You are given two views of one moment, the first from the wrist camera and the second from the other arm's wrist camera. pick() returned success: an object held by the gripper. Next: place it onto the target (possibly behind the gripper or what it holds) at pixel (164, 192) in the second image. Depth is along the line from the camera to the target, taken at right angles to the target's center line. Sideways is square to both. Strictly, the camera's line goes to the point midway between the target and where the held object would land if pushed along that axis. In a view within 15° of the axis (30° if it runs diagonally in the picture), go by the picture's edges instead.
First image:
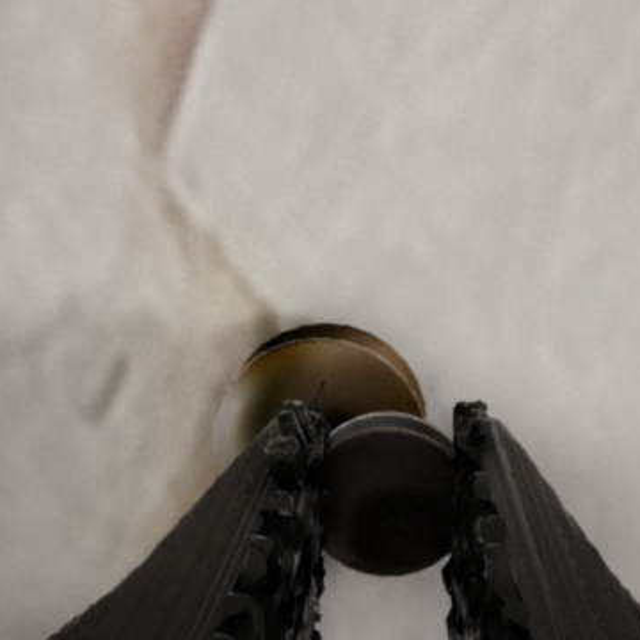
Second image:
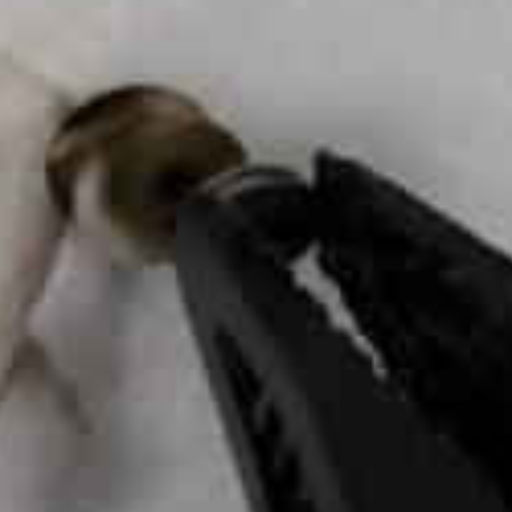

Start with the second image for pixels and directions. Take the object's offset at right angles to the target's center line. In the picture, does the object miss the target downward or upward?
It misses upward in the picture.

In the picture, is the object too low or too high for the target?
It's too high in the picture.

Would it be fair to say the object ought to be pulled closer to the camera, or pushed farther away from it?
pulled

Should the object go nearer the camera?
Yes

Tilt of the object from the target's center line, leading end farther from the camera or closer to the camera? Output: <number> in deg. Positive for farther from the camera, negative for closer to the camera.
-9

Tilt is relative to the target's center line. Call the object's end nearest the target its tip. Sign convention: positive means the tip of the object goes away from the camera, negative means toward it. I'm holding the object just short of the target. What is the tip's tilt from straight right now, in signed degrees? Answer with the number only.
-9
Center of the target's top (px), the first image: [320, 445]
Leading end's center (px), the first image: [388, 483]
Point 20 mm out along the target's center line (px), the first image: [299, 523]
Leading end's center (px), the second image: [242, 210]
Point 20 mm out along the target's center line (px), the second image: [255, 282]
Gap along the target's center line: 4.5 mm
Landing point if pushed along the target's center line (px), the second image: [222, 191]
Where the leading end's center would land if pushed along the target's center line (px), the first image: [389, 467]
